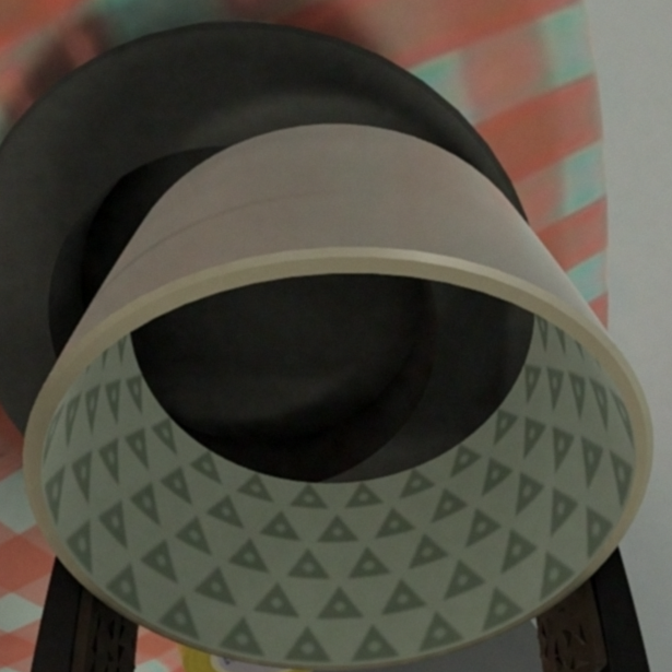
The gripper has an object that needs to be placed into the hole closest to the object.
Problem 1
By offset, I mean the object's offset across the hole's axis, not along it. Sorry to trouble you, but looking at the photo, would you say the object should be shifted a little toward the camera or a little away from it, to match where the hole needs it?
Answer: away
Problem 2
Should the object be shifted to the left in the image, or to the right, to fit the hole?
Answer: It should be shifted to the left.
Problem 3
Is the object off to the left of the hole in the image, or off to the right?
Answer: It's off to the right.
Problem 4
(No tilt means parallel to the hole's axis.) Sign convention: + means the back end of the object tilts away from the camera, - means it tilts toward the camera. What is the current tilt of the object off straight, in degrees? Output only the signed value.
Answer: +4
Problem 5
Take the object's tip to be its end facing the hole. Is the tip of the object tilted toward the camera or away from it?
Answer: toward
